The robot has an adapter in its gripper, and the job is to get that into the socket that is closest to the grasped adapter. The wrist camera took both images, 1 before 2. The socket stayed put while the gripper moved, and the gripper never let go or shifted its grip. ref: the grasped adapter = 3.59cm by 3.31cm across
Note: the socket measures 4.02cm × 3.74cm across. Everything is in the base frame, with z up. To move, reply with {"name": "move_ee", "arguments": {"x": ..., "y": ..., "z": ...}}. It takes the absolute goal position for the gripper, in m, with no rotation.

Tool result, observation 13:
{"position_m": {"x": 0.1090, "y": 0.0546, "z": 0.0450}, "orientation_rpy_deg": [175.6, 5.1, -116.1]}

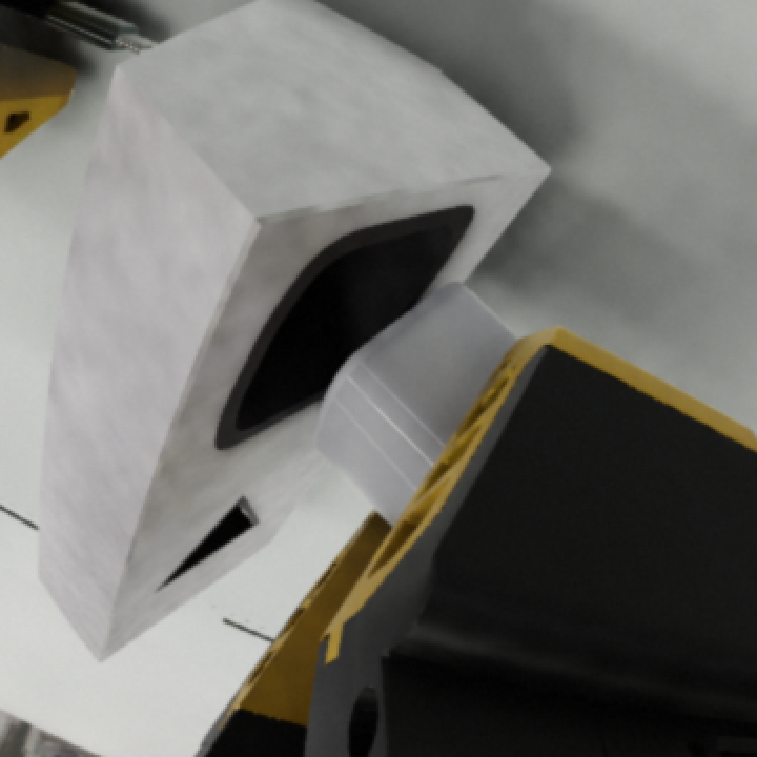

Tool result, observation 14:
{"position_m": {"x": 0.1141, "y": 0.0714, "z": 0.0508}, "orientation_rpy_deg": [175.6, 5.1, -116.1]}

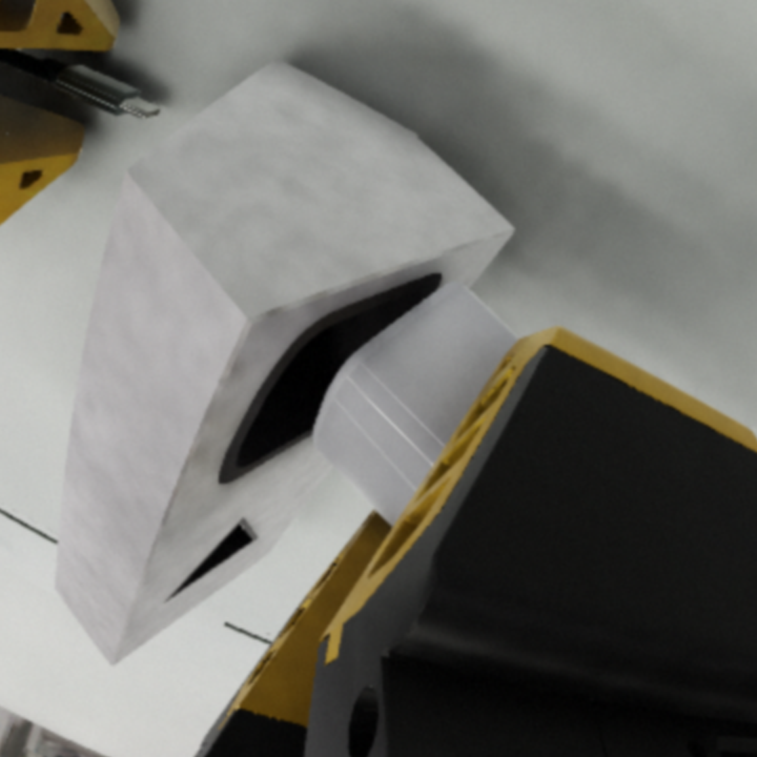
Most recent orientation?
[175.6, 5.1, -116.1]
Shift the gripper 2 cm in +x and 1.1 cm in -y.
{"name": "move_ee", "arguments": {"x": 0.1341, "y": 0.0604, "z": 0.0508}}
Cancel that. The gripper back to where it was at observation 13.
{"name": "move_ee", "arguments": {"x": 0.1090, "y": 0.0546, "z": 0.0450}}
